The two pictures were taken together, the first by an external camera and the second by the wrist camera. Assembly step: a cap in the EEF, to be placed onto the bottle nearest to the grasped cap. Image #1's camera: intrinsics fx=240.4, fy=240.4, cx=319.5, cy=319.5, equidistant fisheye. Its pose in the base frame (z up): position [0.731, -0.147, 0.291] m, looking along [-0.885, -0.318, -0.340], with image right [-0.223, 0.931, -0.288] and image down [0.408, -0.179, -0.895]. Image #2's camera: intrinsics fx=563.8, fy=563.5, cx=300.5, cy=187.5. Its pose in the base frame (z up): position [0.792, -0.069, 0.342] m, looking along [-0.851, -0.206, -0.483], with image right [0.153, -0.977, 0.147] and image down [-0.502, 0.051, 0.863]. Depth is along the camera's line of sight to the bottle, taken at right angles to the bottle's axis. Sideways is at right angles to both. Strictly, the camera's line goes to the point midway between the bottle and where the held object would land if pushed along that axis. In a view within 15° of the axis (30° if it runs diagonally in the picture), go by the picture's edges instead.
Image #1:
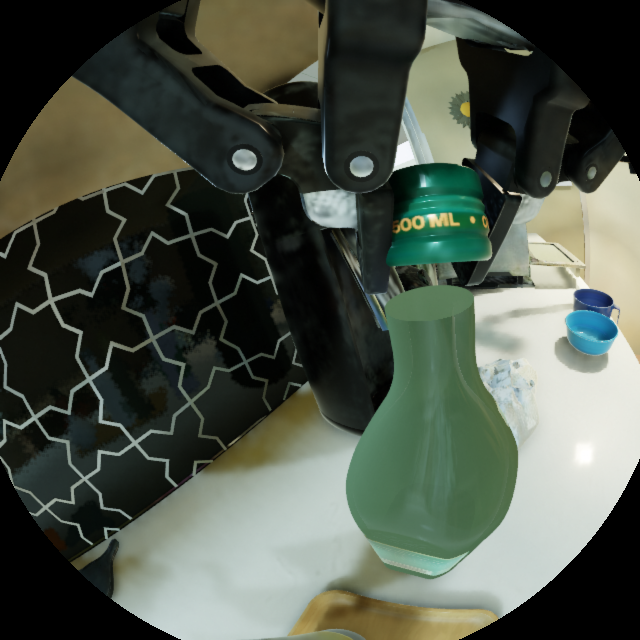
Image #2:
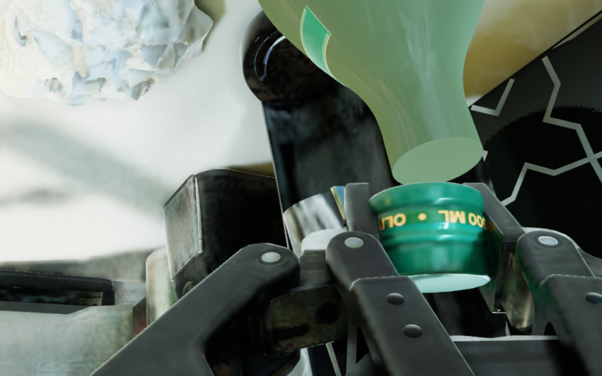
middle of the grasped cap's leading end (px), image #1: (438, 262)
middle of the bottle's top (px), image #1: (428, 300)
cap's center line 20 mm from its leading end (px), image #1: (427, 192)
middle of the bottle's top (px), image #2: (437, 163)
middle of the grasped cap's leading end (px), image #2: (423, 199)
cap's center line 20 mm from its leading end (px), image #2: (429, 272)
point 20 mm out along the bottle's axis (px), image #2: (457, 228)
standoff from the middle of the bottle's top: 8.9 mm
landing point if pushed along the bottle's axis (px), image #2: (415, 171)
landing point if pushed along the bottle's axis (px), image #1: (442, 292)
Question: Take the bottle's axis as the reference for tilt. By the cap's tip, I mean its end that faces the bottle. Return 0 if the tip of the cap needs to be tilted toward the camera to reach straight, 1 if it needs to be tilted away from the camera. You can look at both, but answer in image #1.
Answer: 1
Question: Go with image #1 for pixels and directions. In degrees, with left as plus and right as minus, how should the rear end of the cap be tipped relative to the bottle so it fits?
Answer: +4°
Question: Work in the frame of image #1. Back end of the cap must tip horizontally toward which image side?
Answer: Left
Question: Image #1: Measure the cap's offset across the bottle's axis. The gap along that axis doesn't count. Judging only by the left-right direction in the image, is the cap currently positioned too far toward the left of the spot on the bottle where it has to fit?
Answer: No
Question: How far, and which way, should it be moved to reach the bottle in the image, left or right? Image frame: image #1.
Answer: 4.2 mm left
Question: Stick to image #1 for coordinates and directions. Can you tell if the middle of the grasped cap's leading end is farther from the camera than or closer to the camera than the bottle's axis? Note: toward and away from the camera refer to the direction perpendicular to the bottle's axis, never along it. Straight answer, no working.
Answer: farther
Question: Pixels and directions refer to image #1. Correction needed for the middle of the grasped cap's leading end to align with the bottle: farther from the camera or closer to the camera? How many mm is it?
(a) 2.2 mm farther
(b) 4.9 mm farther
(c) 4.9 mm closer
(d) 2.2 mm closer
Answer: c
